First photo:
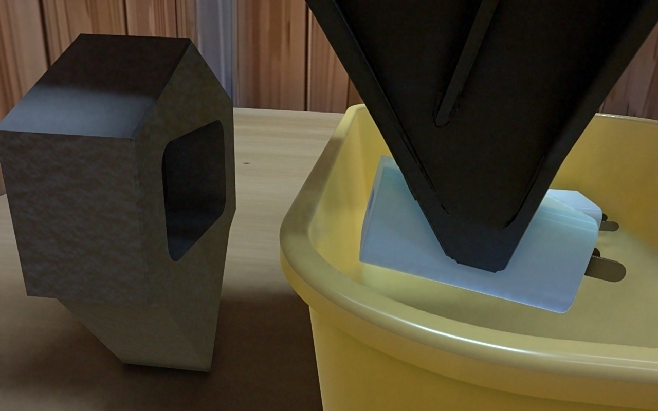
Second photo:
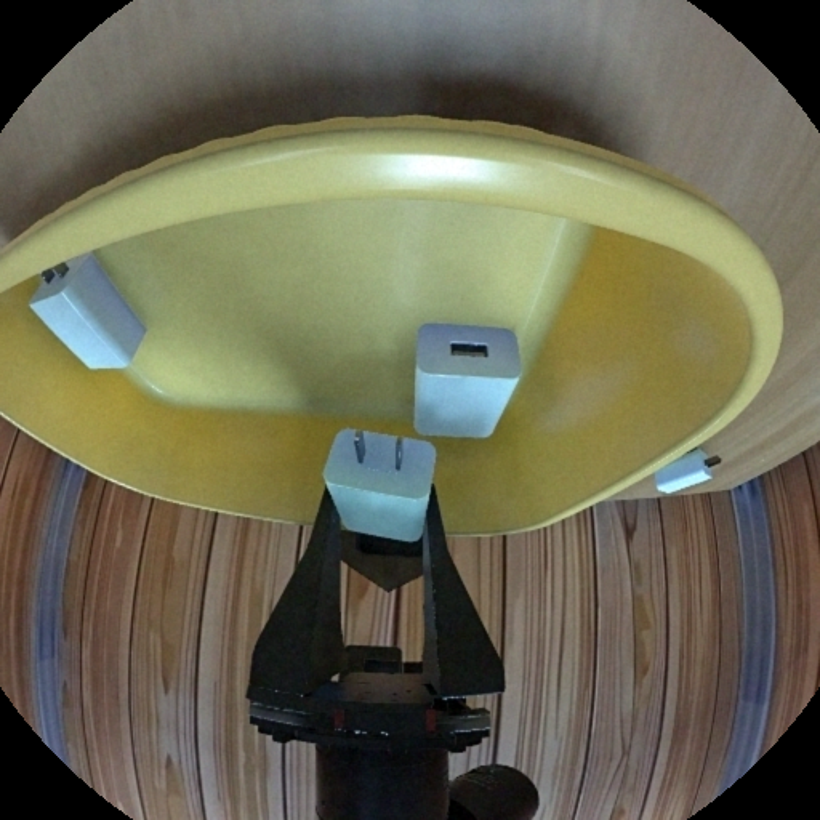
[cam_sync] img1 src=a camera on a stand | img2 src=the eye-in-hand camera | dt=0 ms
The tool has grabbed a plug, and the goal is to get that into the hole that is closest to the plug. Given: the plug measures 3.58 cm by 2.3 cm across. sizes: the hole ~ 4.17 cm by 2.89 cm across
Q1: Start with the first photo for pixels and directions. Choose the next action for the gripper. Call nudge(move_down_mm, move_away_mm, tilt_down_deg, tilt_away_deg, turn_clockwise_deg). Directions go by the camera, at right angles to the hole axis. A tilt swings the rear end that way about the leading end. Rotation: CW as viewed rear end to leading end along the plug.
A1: nudge(-1.8, -1.8, -10, -2, -7)
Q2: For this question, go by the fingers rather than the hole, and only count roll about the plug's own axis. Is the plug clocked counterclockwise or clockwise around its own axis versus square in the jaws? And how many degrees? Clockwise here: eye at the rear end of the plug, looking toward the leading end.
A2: 10° clockwise
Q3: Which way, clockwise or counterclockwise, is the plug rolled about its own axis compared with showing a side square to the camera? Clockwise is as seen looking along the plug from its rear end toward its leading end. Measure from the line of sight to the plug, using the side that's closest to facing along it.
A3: Counterclockwise
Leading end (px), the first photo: [370, 202]
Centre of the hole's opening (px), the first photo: [199, 184]
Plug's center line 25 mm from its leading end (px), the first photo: [466, 226]
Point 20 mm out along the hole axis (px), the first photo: [275, 189]
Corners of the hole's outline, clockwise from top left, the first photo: [159, 145], [223, 117], [226, 209], [169, 269]
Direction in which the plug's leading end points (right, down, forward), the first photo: [-0.97, -0.24, 0.04]
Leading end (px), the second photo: [385, 513]
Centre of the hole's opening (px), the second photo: [392, 531]
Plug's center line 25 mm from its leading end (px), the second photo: [382, 490]
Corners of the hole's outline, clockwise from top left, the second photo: [358, 504], [429, 509], [427, 557], [354, 552]
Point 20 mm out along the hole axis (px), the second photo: [390, 526]
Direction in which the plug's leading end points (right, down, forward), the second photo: [-0.03, 0.62, 0.78]
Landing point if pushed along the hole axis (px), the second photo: [390, 527]
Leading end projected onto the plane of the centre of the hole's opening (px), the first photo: [201, 190]
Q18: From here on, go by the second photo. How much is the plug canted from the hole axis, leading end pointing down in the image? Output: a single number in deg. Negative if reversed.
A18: 10
